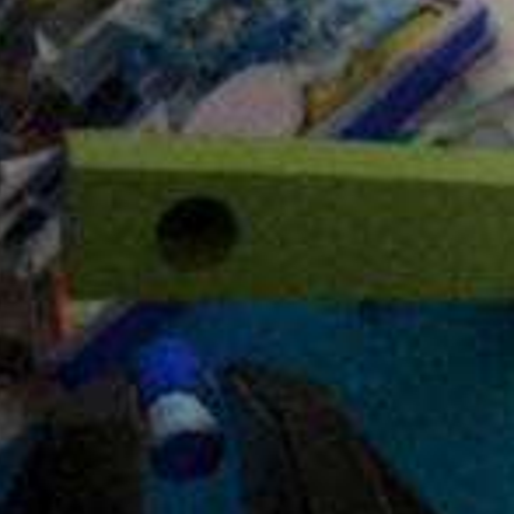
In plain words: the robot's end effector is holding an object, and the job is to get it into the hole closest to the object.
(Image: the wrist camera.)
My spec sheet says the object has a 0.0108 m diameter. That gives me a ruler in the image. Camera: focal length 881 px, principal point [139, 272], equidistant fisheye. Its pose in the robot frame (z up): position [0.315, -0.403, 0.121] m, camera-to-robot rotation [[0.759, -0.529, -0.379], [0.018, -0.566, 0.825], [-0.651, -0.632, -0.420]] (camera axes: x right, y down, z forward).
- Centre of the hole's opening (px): [196, 235]
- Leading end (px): [167, 371]
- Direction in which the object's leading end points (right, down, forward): [-0.10, -0.41, 0.91]
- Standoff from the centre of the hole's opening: 19 mm
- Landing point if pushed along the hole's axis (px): [146, 303]
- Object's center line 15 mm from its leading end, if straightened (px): [187, 439]

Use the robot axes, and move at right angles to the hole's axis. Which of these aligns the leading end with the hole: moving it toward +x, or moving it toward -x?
+x

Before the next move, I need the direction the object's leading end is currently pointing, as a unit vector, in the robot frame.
[-0.20, 0.98, -0.06]

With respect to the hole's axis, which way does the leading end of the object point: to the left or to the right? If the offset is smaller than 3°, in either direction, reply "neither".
neither

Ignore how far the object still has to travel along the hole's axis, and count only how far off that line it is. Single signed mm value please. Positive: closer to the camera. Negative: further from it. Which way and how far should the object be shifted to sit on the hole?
8

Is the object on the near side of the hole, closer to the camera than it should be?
No

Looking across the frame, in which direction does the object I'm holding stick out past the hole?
To the left.

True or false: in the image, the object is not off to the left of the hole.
False

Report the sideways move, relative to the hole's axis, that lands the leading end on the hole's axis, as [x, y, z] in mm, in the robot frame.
[12.4, 2.6, 3.2]

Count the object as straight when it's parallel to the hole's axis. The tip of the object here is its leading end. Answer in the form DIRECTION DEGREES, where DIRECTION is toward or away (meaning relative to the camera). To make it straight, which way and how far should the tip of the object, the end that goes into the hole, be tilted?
toward 3

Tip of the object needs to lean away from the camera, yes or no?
No

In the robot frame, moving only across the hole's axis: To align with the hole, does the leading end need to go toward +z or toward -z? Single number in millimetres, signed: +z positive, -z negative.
3
